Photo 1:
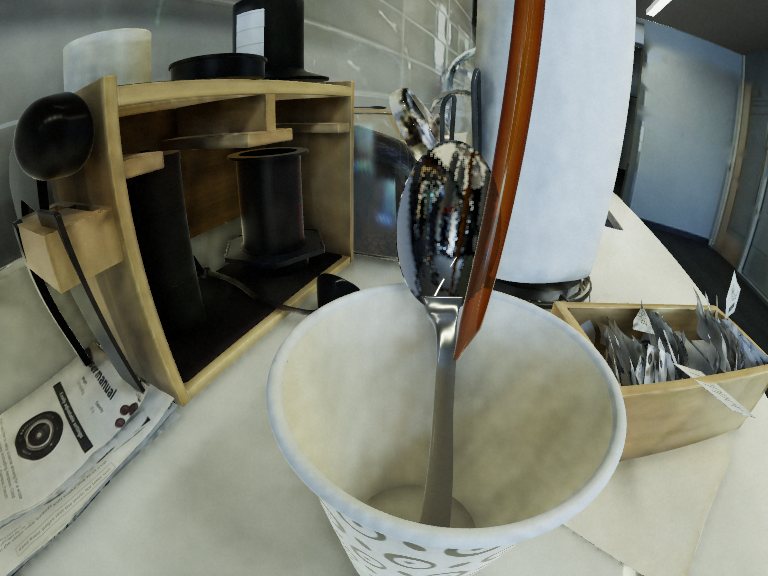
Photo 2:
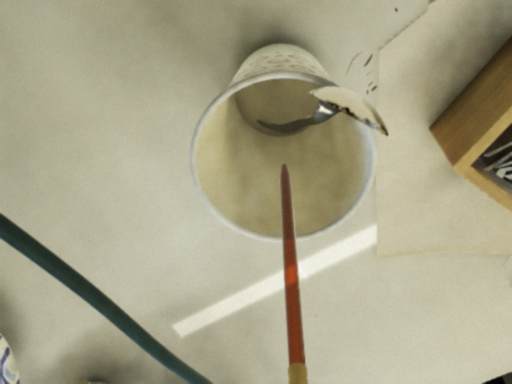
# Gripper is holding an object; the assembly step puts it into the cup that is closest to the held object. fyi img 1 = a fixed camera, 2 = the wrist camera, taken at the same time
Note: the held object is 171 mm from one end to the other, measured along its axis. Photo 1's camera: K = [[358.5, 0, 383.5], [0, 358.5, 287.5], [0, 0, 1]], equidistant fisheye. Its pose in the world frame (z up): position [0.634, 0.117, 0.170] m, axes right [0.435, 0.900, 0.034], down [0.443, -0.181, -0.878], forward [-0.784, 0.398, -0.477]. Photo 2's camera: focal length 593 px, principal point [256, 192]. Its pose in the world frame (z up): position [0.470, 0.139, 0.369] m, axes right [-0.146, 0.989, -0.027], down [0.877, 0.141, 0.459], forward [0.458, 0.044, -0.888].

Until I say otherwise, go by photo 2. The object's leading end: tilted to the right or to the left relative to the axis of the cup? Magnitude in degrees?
1 deg left
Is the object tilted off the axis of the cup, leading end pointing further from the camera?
No
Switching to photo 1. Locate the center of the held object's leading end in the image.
[457, 358]
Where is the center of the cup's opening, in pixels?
[455, 365]
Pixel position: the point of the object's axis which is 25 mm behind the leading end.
[481, 264]
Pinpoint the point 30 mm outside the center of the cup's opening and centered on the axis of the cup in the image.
[476, 248]
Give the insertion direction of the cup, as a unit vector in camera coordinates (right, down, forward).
[-0.03, 0.88, 0.48]
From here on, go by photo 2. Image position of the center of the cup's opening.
[283, 163]
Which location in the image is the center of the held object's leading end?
[284, 165]
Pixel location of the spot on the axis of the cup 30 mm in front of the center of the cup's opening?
[284, 193]
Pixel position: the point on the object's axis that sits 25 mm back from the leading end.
[285, 192]
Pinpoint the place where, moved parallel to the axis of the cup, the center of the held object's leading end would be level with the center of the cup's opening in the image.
[284, 163]
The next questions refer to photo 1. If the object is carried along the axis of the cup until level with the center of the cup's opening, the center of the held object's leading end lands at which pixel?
[456, 364]
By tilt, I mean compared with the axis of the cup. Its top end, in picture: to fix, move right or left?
left
